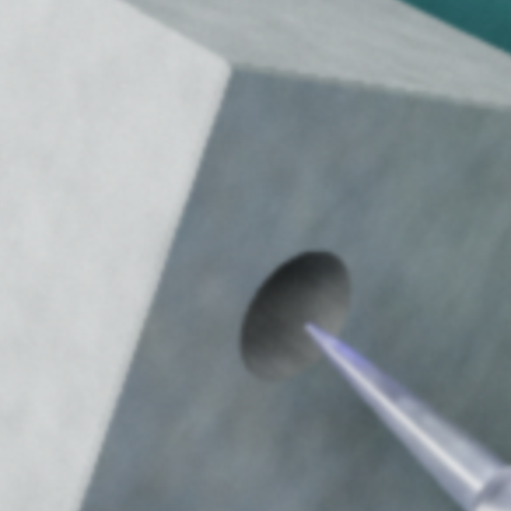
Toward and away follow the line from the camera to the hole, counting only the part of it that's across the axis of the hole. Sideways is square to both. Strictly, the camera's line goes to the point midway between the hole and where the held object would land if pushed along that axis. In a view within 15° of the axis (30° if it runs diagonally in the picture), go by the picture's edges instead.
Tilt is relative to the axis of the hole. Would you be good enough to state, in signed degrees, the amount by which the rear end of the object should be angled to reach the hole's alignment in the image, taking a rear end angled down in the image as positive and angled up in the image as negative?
-6.9°

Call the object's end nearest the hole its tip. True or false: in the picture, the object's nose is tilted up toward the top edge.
True

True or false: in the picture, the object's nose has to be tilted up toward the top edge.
False

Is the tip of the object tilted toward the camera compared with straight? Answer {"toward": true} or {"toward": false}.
{"toward": true}

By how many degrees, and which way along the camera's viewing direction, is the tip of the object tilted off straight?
13.0° toward the camera

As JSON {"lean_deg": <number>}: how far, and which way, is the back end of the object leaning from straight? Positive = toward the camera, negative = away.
{"lean_deg": -13.0}
